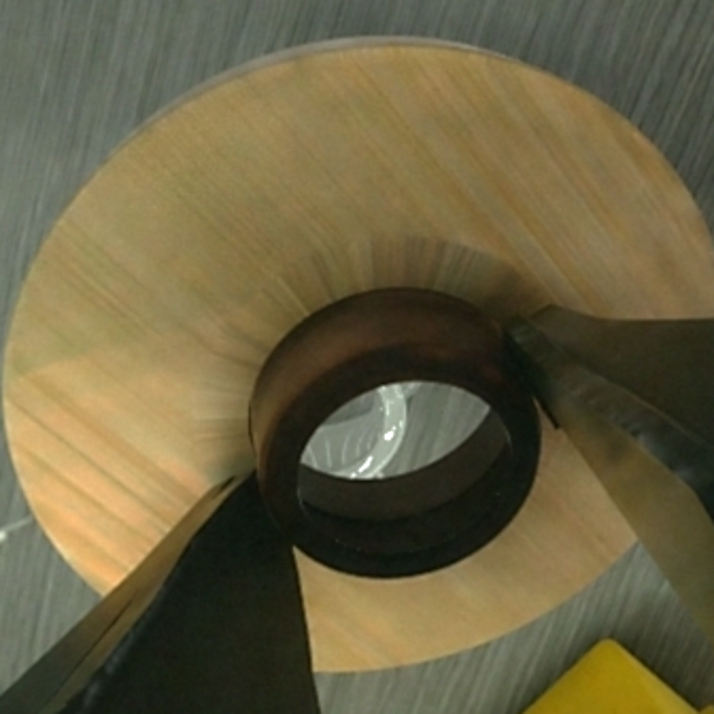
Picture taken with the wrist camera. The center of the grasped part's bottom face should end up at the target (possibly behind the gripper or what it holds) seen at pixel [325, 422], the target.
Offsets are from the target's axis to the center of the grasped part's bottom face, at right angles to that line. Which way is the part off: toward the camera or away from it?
Toward the camera, 14 mm.
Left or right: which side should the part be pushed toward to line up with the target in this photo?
left
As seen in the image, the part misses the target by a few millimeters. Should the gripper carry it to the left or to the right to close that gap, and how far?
To the left, 12 mm
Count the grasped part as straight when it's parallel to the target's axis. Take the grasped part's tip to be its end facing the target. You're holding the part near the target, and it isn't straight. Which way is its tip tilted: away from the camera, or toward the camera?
toward
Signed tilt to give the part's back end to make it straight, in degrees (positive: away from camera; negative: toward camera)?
-8°
